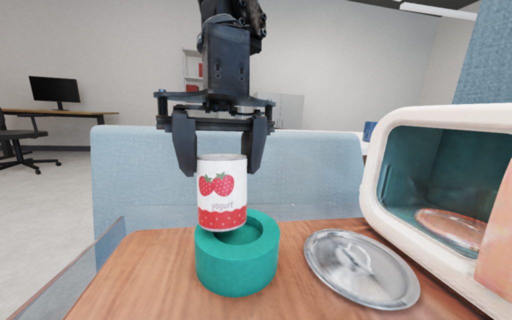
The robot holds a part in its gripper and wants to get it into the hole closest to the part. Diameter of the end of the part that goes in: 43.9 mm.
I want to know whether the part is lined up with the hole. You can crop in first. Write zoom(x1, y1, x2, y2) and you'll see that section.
zoom(170, 130, 310, 270)
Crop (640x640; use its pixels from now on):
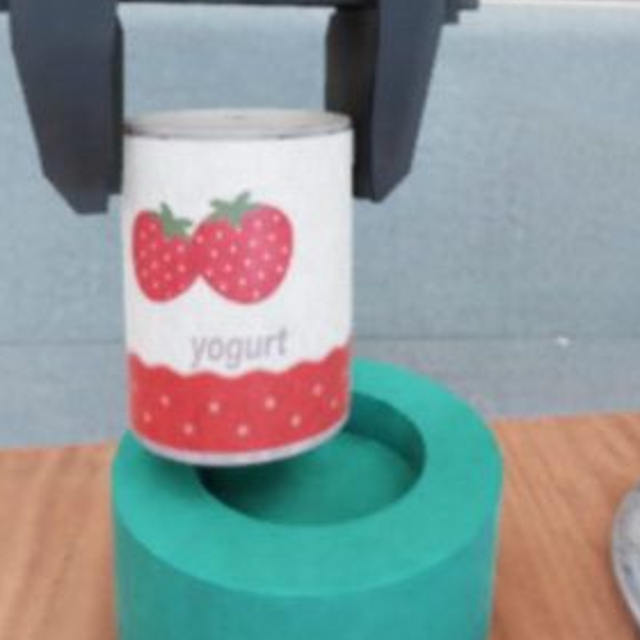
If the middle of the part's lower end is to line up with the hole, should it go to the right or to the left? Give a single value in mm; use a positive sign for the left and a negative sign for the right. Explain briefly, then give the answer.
Lower end at (242, 413), hole at (311, 447)
Gap along the axis ≈ 5.7 mm
Pushed straight in, it lands at (242, 438)
Its miss has a component of 69.5 px to the left
Scale that way ≈ 4.96 px/mm
Offset = 69.5 / 4.96 = 14.0 mm
So: -14.0
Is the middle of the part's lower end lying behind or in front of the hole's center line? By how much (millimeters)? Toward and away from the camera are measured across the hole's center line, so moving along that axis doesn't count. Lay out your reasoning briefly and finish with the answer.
Lower end at (242, 413), hole at (311, 447)
Gap along the axis ≈ 5.7 mm
Pushed straight in, it lands at (242, 438)
Its miss has a component of 10.9 px away from the viewer
Scale that way ≈ 2.9 px/mm
Offset = 10.9 / 2.9 = 3.8 mm
So: 3.8 mm behind
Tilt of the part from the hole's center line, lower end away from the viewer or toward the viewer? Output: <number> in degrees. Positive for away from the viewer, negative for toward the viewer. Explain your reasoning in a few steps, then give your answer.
If it were straight, the part would be seen about 58° from end-on
It's seen about 66° from end-on
Its upper end leans 66 - 58 = 8° away from the viewer, so its lower end points toward the viewer
So: -8
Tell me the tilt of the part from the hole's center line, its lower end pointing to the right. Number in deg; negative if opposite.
1
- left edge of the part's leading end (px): (132, 419)
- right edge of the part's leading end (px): (349, 408)
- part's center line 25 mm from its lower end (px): (240, 293)
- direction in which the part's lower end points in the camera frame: [-0.01, 0.99, 0.12]
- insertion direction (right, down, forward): [-0.05, 0.97, 0.24]
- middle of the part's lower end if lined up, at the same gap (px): (312, 422)
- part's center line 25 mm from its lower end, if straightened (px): (243, 299)
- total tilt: 8°
